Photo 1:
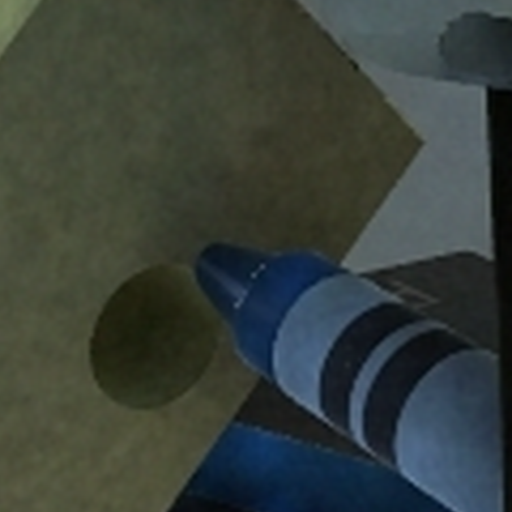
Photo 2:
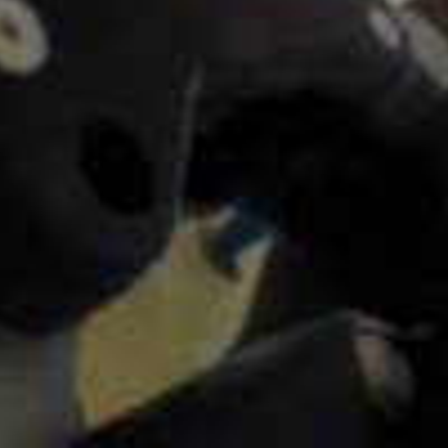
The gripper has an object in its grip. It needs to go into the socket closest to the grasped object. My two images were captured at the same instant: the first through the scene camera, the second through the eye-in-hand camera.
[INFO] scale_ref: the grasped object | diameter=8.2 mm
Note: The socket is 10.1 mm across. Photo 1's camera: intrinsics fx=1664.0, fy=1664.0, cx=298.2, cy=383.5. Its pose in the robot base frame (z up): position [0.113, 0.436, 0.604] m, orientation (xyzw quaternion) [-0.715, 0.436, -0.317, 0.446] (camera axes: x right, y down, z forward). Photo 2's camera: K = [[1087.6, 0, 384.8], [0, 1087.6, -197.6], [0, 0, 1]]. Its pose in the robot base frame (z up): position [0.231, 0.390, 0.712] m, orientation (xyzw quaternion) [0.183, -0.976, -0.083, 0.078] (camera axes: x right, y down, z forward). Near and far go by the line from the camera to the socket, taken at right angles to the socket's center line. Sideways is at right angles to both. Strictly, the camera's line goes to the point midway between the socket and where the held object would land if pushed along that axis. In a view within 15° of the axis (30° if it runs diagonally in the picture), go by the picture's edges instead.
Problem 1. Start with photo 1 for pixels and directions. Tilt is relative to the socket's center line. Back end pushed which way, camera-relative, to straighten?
Toward the camera.
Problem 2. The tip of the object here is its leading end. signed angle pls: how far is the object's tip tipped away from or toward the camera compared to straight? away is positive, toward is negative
-2.1°
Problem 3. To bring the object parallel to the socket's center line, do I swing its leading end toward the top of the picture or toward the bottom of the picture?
down
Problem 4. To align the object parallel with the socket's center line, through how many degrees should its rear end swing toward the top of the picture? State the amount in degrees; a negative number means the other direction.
2.6
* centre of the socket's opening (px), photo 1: (157, 337)
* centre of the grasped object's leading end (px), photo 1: (207, 260)
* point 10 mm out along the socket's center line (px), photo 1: (245, 393)
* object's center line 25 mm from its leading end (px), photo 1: (468, 428)
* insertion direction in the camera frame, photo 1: [-0.60, -0.36, 0.72]
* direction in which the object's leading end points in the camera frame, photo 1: [-0.60, -0.41, 0.69]
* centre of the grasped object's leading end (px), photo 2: (213, 255)
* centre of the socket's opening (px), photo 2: (218, 252)
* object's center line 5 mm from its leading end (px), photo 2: (239, 232)
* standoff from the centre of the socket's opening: 1.5 mm
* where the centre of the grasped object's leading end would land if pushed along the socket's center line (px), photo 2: (205, 262)
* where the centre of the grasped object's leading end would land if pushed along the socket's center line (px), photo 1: (194, 253)
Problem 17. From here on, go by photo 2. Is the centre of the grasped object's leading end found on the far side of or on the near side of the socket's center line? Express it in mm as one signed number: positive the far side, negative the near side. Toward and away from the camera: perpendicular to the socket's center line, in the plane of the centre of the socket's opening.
-6.0
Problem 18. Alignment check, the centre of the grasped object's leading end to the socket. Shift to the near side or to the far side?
far side
